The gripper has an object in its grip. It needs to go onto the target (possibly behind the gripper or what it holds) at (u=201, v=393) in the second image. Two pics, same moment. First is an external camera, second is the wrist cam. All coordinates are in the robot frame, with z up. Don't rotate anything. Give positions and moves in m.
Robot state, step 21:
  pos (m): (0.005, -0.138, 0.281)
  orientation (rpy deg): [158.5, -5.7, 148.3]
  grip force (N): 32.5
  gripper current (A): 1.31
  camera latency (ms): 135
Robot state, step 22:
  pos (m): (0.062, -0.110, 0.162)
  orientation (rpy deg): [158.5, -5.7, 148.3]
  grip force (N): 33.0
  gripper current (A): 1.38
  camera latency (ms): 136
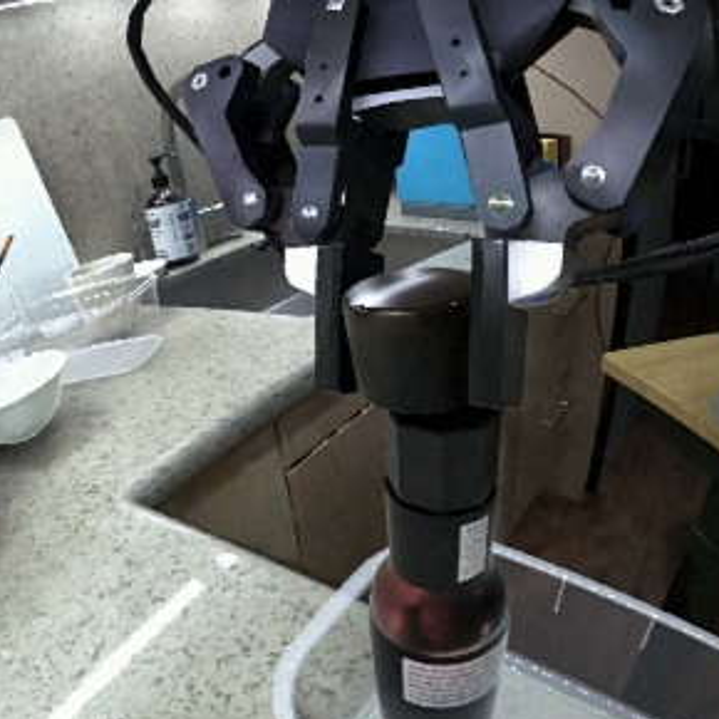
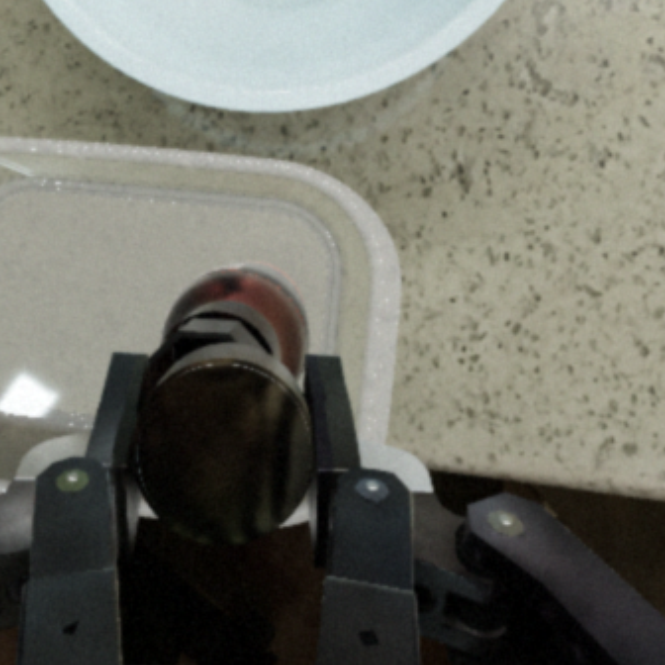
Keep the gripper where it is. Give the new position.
(0.062, -0.110, 0.162)

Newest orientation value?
[158.5, -5.7, 148.3]

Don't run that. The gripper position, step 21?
(0.005, -0.138, 0.281)
